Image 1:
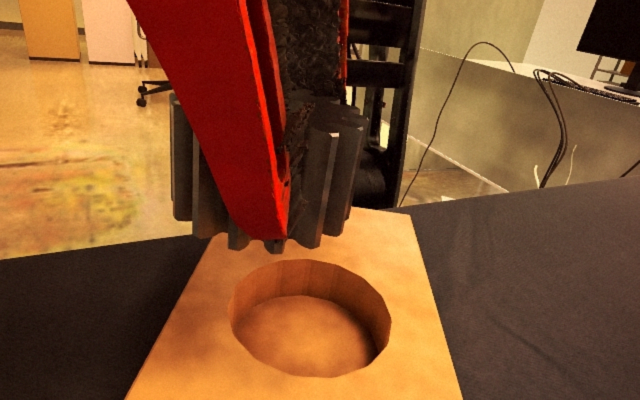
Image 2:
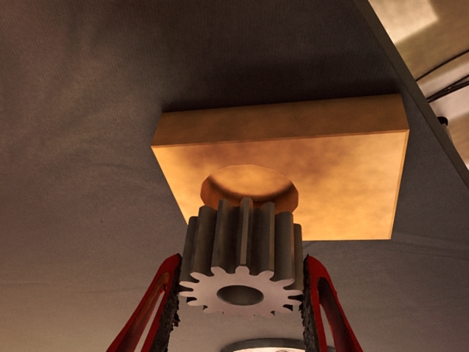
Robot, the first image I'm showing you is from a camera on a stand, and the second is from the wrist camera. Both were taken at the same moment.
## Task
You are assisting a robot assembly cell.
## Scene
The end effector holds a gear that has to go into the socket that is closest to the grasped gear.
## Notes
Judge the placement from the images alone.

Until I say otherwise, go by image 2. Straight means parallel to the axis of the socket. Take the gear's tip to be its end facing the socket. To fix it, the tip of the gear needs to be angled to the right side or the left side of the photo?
It needs to be angled to the right side.
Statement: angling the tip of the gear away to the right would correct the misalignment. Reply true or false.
true
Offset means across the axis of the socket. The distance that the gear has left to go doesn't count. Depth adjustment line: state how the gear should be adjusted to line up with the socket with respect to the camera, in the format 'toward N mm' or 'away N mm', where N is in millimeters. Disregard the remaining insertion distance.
away 15.9 mm
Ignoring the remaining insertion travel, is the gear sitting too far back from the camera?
No.
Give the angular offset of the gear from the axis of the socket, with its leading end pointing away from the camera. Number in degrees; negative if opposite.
0
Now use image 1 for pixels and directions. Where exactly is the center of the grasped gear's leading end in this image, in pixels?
[262, 205]
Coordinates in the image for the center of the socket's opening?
[311, 308]
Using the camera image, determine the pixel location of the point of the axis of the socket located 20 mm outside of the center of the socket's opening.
[321, 247]
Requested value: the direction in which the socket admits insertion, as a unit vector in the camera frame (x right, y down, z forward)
[-0.13, 0.88, 0.46]
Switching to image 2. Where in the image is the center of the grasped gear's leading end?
[244, 231]
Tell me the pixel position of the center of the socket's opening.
[249, 198]
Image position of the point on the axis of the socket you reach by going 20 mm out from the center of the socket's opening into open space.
[245, 236]
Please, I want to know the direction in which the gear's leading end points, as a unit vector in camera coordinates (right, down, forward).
[0.07, -0.76, 0.64]
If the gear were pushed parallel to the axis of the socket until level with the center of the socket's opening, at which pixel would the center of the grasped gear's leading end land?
[250, 174]
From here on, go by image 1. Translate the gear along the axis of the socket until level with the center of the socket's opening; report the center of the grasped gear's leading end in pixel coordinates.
[256, 292]
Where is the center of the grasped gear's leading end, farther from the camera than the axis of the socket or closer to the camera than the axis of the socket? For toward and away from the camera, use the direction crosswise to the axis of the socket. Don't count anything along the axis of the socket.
Farther
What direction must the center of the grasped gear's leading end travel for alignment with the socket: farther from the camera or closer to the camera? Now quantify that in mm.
Closer, 3.7 mm
